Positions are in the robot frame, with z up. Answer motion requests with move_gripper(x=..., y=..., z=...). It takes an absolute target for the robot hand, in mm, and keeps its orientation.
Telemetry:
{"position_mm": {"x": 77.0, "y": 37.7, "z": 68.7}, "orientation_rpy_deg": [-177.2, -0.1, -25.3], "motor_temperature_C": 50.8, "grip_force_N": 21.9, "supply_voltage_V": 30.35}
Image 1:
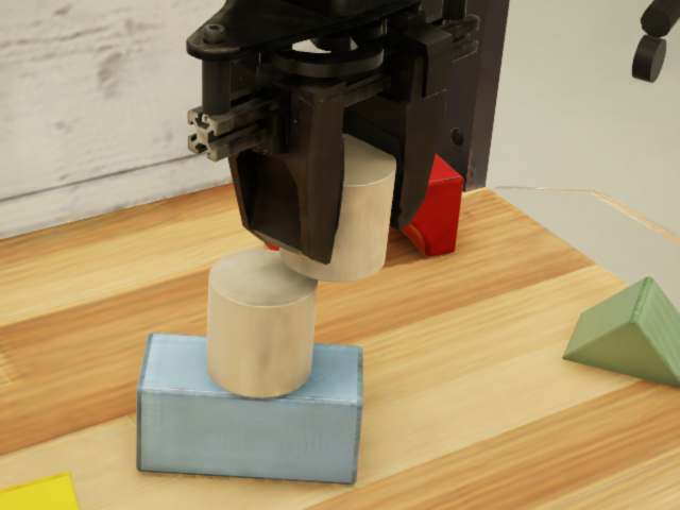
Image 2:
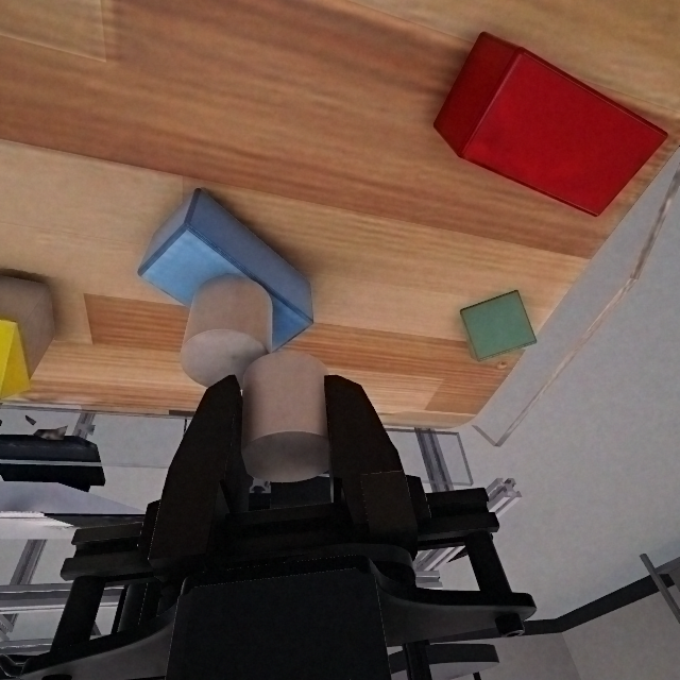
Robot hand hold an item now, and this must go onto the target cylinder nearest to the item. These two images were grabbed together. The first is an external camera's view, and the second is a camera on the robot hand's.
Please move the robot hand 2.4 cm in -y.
move_gripper(x=77.0, y=13.7, z=68.7)
